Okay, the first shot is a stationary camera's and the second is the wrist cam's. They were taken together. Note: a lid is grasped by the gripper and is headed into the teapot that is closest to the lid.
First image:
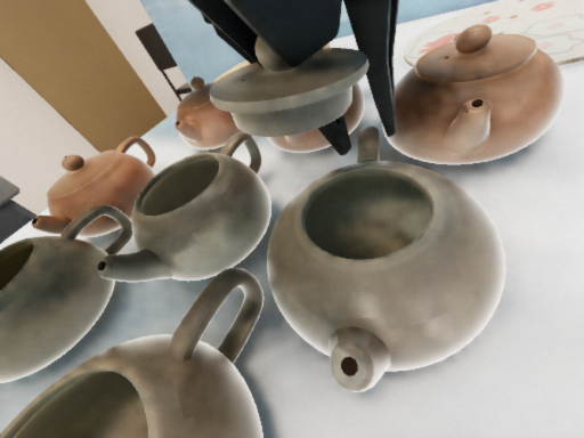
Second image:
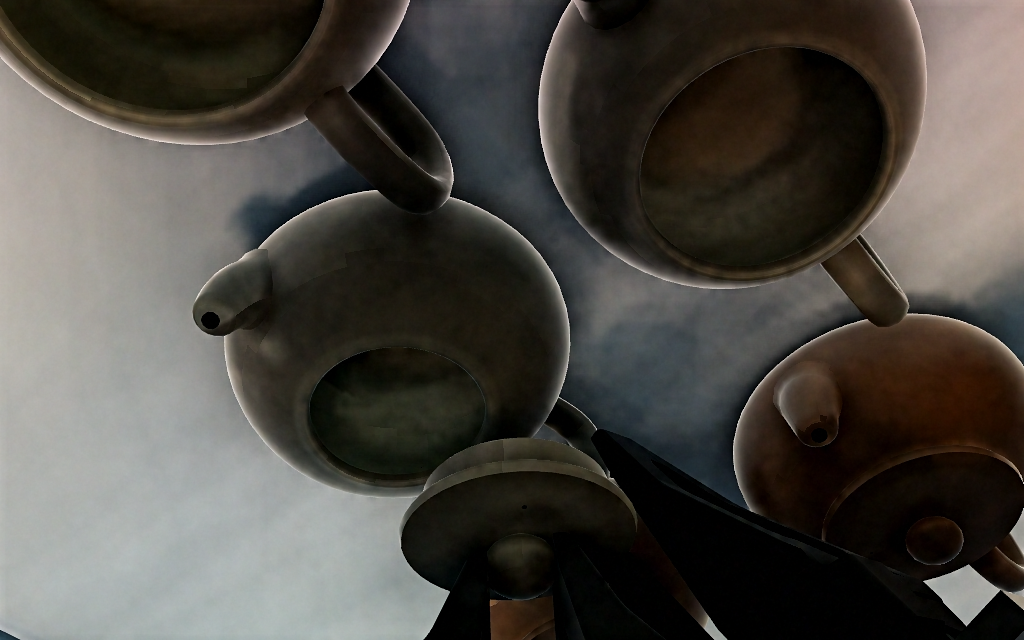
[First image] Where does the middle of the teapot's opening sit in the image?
[360, 206]
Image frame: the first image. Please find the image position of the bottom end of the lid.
[292, 109]
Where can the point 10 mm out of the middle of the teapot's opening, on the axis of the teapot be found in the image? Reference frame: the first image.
[357, 183]
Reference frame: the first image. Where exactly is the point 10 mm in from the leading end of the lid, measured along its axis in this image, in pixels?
[285, 72]
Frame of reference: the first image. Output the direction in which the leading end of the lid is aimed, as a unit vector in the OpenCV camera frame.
[0.18, 0.69, 0.70]
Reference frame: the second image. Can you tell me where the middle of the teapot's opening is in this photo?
[398, 419]
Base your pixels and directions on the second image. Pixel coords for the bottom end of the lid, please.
[515, 494]
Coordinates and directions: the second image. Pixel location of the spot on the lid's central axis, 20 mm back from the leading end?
[522, 587]
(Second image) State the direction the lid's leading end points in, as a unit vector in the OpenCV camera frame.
[-0.05, -0.70, 0.71]
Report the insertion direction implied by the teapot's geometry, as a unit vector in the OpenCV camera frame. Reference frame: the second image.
[-0.07, -0.60, 0.80]
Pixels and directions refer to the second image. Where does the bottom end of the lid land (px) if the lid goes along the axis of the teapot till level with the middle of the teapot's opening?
[506, 395]
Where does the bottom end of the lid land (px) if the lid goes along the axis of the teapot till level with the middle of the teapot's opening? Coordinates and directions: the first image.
[313, 179]
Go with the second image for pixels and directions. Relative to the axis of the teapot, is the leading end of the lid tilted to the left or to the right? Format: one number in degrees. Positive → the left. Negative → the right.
-0.6
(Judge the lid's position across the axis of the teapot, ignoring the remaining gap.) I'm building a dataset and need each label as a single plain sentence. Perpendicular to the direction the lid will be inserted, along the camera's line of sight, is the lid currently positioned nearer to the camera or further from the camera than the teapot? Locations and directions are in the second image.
It is positioned nearer to the camera.
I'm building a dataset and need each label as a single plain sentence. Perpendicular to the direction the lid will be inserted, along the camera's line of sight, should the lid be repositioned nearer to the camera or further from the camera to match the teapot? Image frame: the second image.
It should be repositioned further from the camera.
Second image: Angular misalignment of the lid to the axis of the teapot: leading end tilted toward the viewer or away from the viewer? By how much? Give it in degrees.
Toward, 7.6°
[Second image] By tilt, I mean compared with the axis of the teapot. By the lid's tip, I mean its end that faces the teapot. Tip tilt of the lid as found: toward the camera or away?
As found, the tip is tilted 7.6° toward the camera.
